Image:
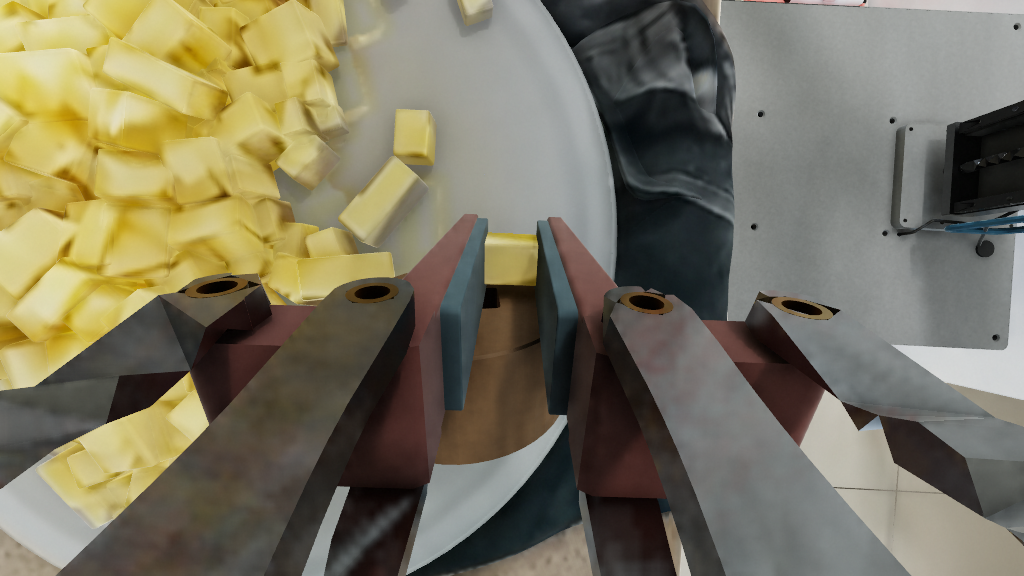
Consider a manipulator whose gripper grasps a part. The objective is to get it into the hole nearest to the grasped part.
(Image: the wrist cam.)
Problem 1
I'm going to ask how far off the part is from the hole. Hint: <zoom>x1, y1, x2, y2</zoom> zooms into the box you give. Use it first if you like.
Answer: <zoom>360, 160, 620, 420</zoom>
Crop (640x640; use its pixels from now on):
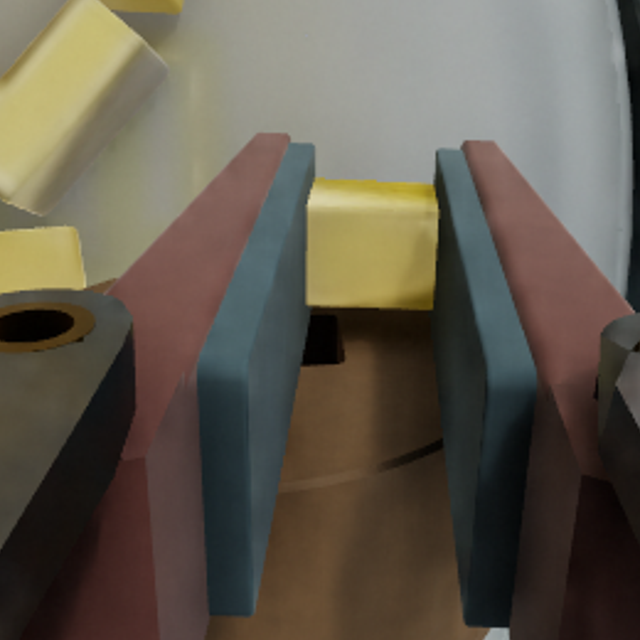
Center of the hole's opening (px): (251, 341)
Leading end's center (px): (361, 290)
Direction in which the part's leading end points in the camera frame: [-0.08, 0.93, 0.37]
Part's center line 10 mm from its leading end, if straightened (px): (361, 208)
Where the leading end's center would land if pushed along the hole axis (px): (362, 330)
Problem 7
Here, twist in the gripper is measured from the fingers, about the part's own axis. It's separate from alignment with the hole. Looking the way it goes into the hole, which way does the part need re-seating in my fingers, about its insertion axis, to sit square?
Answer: Clockwise
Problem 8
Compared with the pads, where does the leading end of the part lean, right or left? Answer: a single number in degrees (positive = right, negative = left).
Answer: -2
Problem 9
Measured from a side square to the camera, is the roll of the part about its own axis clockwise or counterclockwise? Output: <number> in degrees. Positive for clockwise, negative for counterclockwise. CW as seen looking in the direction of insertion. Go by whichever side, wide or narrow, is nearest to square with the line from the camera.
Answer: -7
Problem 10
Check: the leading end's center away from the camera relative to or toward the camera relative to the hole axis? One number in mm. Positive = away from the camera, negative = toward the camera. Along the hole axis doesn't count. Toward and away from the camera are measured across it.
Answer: 2.2
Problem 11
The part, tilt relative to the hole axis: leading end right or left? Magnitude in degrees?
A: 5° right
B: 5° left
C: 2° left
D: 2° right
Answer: B
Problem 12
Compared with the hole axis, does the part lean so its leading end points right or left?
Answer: Left
